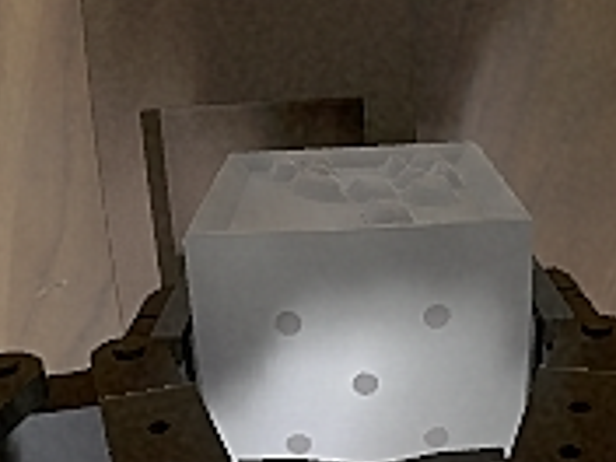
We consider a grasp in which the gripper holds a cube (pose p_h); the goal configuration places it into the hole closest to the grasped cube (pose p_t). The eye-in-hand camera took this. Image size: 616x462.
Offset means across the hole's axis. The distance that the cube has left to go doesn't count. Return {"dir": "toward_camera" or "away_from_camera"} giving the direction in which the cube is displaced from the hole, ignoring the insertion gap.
{"dir": "away_from_camera"}

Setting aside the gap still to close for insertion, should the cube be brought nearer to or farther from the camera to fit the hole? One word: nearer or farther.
nearer

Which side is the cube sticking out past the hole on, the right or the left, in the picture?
right
